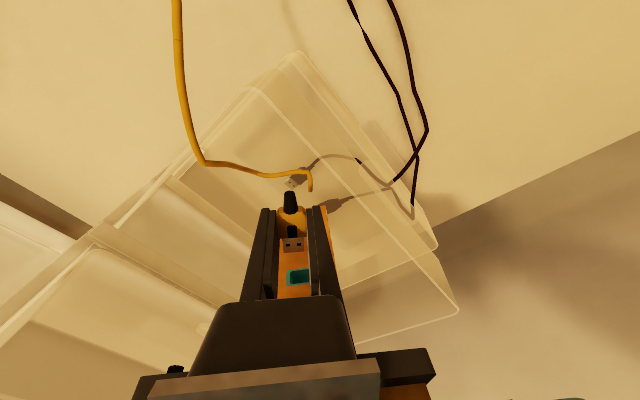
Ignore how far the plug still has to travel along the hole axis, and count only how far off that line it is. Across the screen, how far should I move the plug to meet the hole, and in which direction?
3 mm to the right
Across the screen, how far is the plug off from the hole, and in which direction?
3 mm to the left
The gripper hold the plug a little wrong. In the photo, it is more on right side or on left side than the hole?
Left side
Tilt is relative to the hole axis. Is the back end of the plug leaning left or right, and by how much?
Right, 6°
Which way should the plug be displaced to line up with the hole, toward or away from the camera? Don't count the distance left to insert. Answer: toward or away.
toward
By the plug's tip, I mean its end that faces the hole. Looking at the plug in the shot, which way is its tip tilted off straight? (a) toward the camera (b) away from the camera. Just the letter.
b
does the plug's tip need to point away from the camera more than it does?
no
